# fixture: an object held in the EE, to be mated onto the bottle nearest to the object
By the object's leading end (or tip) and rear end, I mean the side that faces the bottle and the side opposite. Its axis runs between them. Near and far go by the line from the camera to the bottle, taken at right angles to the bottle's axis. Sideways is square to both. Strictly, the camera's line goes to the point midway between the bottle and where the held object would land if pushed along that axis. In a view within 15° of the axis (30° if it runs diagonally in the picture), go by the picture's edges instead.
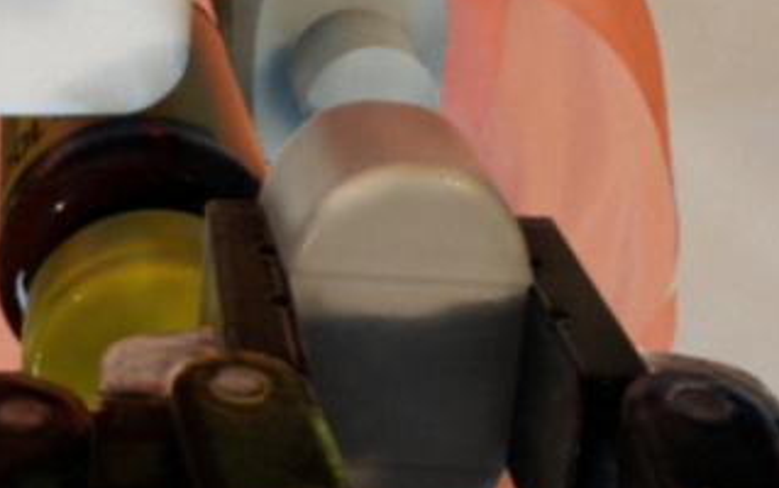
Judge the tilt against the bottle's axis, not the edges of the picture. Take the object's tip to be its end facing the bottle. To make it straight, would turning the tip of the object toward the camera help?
Yes
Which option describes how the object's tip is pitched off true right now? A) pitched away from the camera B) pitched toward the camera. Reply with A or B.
A
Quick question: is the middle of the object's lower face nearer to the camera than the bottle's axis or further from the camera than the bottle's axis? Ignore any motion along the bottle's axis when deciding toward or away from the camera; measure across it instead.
Further
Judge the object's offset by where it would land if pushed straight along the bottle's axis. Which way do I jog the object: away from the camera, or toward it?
toward
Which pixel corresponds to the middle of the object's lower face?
(364, 285)
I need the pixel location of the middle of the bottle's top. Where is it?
(371, 107)
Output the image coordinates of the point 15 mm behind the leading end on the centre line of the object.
(387, 348)
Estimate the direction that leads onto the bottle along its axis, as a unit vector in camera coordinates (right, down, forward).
[-0.04, -0.37, 0.93]
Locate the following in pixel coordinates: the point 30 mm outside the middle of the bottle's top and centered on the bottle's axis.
(426, 218)
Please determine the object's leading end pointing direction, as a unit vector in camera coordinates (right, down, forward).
[0.02, -0.26, 0.96]
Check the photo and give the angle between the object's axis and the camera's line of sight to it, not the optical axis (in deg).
27.5
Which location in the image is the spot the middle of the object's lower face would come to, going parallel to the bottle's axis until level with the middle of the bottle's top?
(311, 148)
